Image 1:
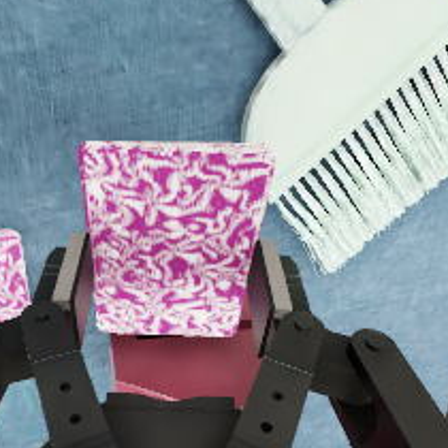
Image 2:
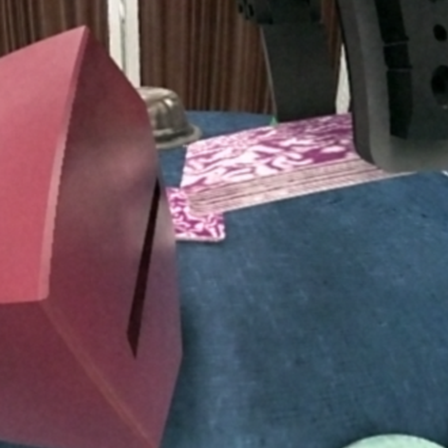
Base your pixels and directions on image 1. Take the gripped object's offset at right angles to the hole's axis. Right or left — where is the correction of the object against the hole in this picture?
Right
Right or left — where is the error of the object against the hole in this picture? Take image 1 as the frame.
Left
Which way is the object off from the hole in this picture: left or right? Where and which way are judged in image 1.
left
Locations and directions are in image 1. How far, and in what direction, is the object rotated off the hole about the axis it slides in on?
10 degrees clockwise
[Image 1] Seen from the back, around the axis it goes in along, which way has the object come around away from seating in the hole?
Clockwise
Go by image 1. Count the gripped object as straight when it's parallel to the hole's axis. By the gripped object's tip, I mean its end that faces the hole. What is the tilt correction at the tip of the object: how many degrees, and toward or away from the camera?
5° toward the camera
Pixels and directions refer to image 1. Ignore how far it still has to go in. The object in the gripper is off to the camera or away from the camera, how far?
To the camera, 13 mm.
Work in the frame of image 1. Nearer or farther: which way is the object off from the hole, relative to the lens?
Nearer
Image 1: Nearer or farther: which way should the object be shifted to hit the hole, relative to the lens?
Farther
